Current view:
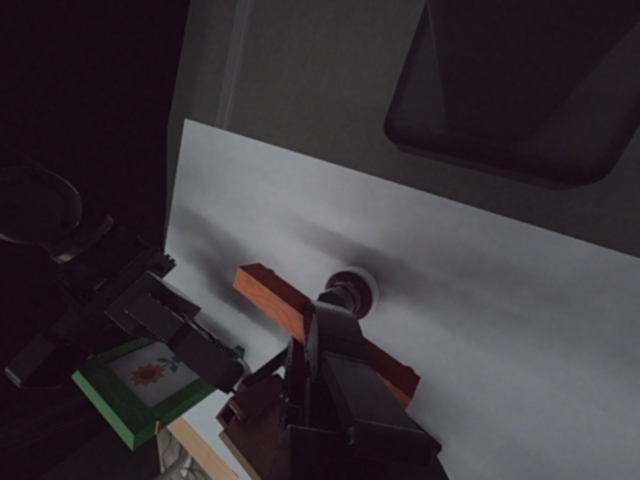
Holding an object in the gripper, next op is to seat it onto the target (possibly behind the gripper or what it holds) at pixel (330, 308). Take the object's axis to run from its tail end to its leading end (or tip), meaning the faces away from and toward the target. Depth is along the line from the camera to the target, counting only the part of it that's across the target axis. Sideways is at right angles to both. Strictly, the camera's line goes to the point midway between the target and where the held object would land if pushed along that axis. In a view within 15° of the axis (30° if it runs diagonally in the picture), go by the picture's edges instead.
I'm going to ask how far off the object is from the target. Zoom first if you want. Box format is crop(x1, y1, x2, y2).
crop(240, 180, 460, 400)
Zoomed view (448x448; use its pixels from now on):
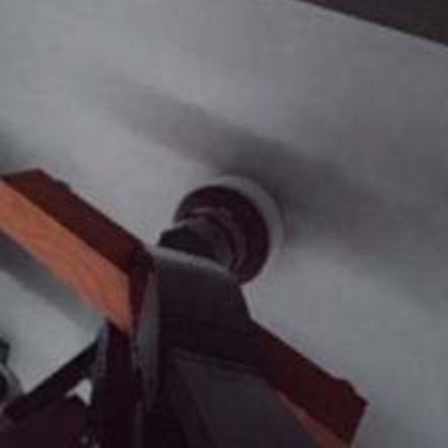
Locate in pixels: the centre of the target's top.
[184, 262]
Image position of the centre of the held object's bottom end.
[187, 272]
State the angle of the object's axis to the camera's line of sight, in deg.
36°
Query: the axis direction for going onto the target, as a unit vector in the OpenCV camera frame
[0.47, -0.09, 0.88]
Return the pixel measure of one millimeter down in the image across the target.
2.4
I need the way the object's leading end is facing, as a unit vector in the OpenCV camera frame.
[0.54, -0.07, 0.84]
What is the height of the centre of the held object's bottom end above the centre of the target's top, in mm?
6 mm
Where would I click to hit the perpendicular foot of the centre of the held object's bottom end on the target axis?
[178, 266]
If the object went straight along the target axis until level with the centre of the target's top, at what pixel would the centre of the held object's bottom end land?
[193, 267]
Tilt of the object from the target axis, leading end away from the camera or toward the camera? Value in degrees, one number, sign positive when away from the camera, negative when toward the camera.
-3
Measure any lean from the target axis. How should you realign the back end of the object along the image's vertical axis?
Tilt it down
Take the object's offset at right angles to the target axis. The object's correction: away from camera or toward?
Away from the camera.
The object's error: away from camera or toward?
Toward the camera.
